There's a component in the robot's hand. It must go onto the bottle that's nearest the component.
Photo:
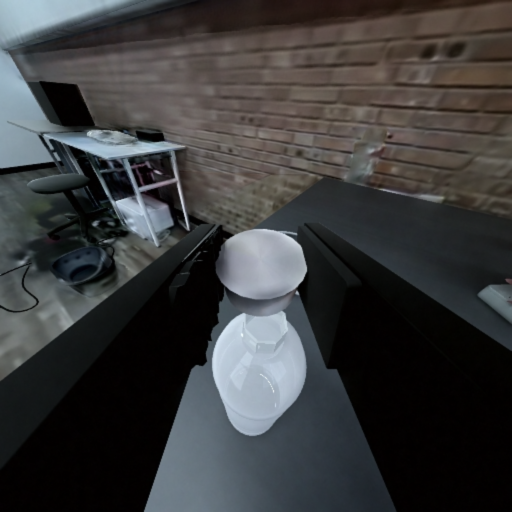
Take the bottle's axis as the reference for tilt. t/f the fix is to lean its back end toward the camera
false
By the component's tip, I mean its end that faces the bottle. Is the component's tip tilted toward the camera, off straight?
No.
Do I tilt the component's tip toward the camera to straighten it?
Yes.
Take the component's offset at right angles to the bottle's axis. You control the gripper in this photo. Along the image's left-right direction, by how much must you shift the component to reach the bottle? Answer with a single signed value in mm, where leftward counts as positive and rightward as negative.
-4.8 mm
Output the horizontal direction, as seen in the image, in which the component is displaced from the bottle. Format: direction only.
left
